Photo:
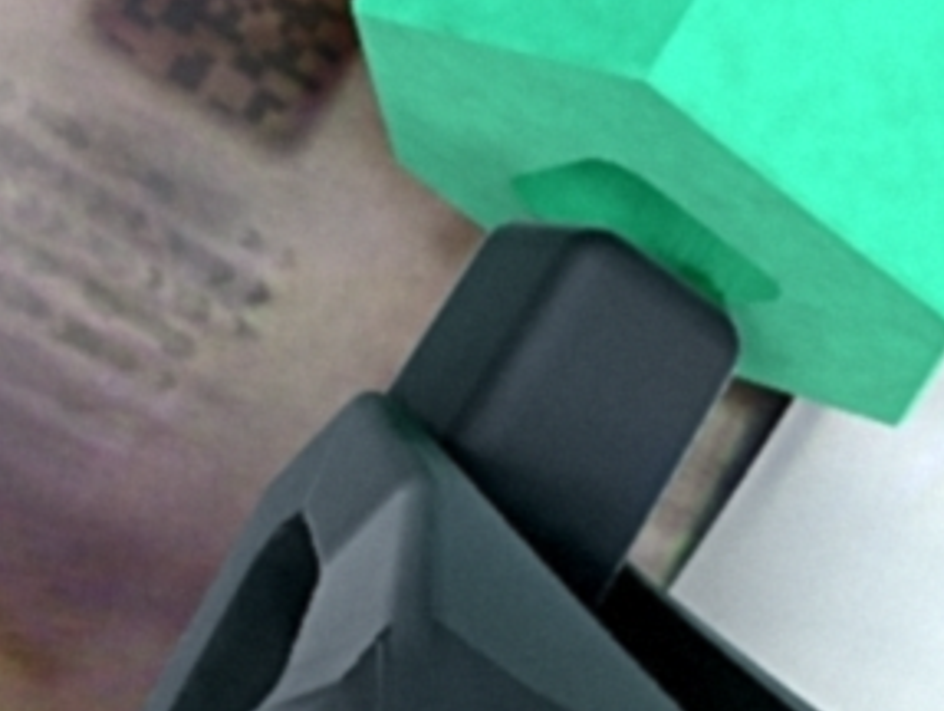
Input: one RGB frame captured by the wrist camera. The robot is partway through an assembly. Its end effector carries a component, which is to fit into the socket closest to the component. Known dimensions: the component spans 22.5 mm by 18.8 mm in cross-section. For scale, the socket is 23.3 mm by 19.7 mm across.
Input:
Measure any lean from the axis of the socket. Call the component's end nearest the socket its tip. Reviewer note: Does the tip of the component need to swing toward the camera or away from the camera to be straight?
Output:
The tip needs to swing 5° away from the camera.

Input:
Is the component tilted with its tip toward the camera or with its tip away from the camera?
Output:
It's tilted 5° with its tip toward the camera.

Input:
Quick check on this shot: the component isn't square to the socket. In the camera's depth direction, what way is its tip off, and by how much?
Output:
Toward the camera, 5°

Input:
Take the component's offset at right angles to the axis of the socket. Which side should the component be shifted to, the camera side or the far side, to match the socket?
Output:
The camera side, 4.2 mm.

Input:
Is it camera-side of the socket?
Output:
No.
